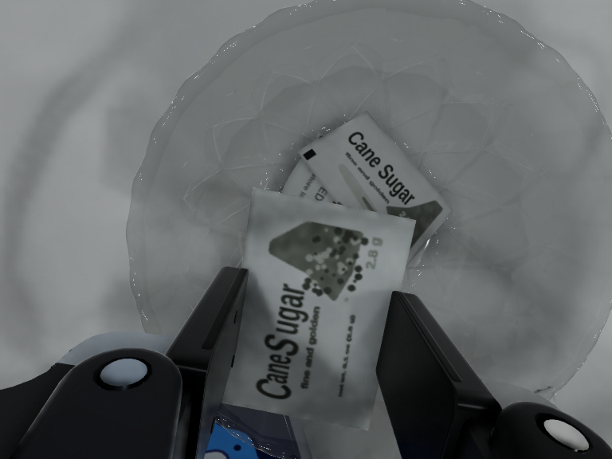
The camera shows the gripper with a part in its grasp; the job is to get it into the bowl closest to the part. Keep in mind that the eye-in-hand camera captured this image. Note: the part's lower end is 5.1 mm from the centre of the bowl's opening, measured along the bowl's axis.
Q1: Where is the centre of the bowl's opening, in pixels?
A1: (377, 266)

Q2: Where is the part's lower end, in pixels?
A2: (314, 317)

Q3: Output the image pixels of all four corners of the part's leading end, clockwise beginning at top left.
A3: (253, 186), (420, 216), (367, 428), (221, 406)

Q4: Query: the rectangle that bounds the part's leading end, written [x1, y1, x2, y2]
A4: [221, 186, 420, 428]

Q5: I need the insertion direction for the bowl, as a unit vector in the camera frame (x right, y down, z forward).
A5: [0.00, -0.21, 0.98]

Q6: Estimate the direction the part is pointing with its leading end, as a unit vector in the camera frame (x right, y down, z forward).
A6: [0.00, -0.21, 0.98]

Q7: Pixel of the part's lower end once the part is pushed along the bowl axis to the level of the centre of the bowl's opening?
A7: (314, 308)

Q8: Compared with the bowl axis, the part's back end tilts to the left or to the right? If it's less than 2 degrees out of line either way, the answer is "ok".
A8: ok

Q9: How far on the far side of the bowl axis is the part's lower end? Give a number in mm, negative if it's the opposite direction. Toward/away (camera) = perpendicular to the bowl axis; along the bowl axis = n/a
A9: 6

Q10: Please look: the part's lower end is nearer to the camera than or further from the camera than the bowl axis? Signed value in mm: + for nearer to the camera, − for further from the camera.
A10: -6
